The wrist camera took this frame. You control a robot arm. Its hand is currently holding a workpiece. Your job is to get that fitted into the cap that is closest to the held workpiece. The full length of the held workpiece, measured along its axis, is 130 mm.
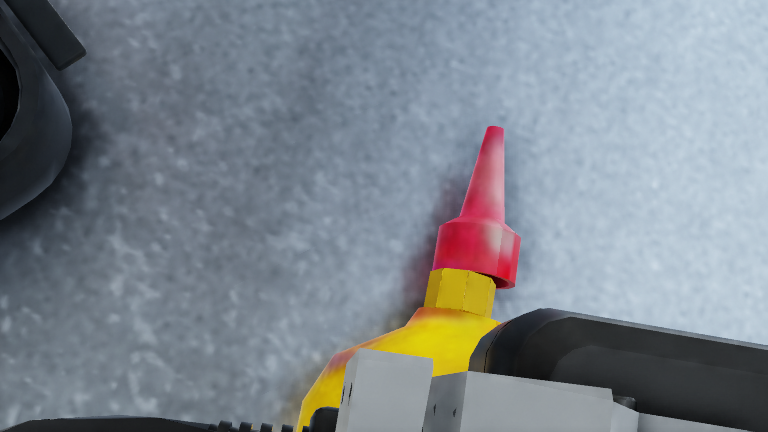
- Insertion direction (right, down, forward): [0.19, -0.95, 0.25]
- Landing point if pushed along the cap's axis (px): [464, 271]
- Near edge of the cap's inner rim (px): [475, 271]
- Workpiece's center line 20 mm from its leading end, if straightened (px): [448, 365]
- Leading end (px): [463, 278]

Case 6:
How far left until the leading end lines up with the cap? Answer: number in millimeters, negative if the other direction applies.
-2.4

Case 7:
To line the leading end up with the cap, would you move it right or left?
Right

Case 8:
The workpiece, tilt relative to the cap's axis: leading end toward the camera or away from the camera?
Away

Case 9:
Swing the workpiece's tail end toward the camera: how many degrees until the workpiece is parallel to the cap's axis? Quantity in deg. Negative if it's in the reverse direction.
-3.6
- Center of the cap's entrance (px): [473, 278]
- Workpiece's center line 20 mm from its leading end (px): [448, 364]
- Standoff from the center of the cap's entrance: 1.6 mm

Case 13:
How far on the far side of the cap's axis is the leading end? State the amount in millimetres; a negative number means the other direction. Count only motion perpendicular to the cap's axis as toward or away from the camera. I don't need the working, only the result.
-6.0

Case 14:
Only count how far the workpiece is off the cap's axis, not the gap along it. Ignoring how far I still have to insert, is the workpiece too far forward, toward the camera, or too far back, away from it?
It's too far forward.
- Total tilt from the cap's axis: 3.6 degrees
